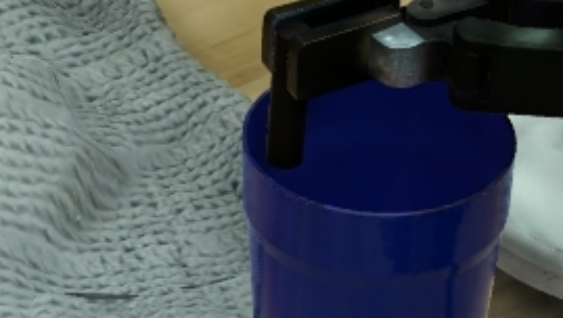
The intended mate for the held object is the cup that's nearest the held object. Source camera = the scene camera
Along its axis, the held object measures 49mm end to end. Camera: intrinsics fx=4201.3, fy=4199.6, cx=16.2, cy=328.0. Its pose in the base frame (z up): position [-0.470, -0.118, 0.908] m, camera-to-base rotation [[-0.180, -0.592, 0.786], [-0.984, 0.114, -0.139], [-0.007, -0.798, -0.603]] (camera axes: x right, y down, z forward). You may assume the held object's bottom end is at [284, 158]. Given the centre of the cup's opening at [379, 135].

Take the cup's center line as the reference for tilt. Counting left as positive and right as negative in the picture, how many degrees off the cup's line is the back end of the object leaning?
-2°

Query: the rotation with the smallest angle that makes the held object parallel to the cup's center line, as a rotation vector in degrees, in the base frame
[-2, 1, 0]

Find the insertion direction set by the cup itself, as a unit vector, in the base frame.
[0.00, 0.00, -1.00]

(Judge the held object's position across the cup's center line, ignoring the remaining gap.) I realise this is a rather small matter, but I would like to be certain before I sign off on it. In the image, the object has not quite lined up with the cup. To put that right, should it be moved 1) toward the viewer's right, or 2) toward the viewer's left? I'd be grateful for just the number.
1

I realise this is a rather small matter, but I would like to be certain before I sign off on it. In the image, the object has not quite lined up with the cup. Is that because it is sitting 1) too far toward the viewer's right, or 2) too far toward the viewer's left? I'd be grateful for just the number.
2

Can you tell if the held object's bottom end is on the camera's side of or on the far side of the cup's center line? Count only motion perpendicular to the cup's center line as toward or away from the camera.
Camera's side

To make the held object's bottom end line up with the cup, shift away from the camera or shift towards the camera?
Away

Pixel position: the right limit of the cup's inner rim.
[513, 141]

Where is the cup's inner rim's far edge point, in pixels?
[381, 62]

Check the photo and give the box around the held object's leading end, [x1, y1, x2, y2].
[265, 147, 303, 169]

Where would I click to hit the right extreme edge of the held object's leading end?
[303, 159]

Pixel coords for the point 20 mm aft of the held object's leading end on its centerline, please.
[288, 105]

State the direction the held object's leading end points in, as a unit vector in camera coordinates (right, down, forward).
[-0.02, 0.79, 0.61]

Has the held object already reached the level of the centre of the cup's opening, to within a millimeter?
Yes

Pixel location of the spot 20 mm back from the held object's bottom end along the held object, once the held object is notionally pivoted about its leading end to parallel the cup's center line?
[286, 105]

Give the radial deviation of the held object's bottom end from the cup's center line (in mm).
33.6 mm
